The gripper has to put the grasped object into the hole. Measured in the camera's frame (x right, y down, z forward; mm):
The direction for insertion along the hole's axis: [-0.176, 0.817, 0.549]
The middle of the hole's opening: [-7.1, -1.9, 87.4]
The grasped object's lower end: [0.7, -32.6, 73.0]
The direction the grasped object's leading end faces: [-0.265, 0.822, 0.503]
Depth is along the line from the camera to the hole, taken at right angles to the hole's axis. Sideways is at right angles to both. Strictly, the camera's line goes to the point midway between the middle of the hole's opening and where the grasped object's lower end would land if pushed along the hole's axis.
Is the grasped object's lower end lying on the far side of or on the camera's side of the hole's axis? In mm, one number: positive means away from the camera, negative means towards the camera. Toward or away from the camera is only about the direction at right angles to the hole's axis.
5.2

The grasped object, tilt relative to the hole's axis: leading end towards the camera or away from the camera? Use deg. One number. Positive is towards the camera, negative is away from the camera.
3

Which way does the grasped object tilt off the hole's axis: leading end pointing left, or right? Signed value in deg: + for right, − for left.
-5

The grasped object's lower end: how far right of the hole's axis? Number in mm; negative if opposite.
1.6
